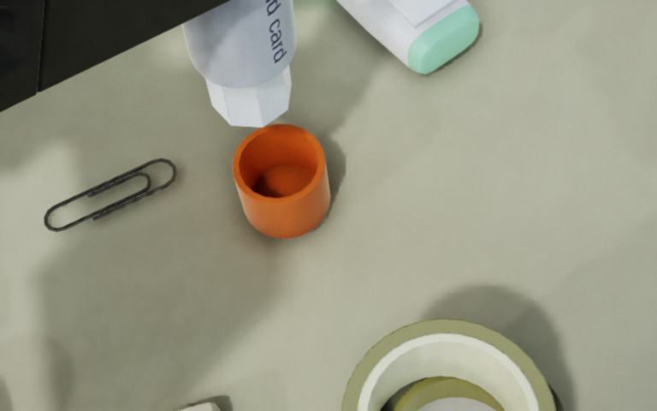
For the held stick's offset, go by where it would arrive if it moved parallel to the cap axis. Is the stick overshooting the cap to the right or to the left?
left
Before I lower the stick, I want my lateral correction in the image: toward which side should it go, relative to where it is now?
The right.
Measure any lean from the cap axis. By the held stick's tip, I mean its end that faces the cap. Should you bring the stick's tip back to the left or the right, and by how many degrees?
The right, 2°
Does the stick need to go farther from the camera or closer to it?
Closer to the camera, by 2 mm.
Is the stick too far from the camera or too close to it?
Too far from the camera, by 2 mm.
